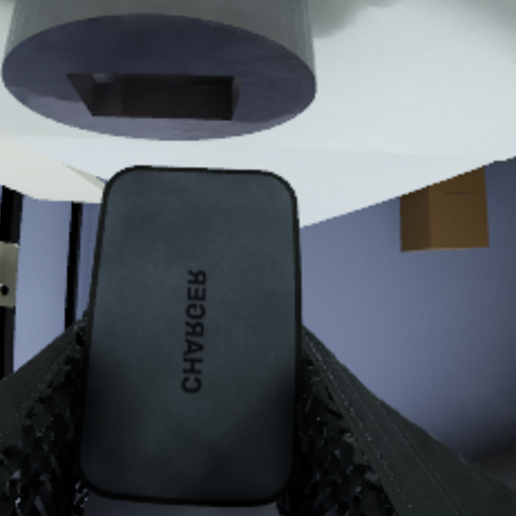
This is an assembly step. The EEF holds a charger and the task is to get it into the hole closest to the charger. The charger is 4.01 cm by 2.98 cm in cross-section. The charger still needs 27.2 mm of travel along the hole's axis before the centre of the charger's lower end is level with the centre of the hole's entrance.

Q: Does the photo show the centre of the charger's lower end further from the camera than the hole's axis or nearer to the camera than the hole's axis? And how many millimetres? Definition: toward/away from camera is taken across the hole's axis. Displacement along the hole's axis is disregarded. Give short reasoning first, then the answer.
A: Leading end at (199, 195), hole at (157, 98)
Gap along the axis ≈ 27.2 mm
Pushed straight in, it lands at (202, 87)
Its miss has a component of 13.4 px nearer to the camera
Scale that way ≈ 1.42 px/mm
Offset = 13.4 / 1.42 = 9.4 mm
Answer: 9.4 mm nearer

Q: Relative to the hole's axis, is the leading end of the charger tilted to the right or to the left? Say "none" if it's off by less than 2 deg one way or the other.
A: none

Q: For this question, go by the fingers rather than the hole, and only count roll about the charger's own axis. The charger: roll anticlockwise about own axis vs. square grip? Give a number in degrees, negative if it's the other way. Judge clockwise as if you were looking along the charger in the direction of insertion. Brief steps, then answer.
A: Across its leading end, its midline runs from (128, 191) to (270, 197)
Square in the fingers, that would run from (128, 192) to (270, 197)
So it's rolled about 0°
Answer: 0

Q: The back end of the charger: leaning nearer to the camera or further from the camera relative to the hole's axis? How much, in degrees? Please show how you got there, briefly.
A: If it were straight, the charger would be seen about 81° from end-on
It's seen about 66° from end-on
Its back end leans 81 - 66 = 15° nearer to the camera, so its leading end points further from the camera
Answer: 15 deg nearer
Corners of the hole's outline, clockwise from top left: (65, 73), (244, 76), (232, 120), (92, 116)
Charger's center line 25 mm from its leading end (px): (195, 300)
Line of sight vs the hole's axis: 69 deg
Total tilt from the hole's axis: 15 deg
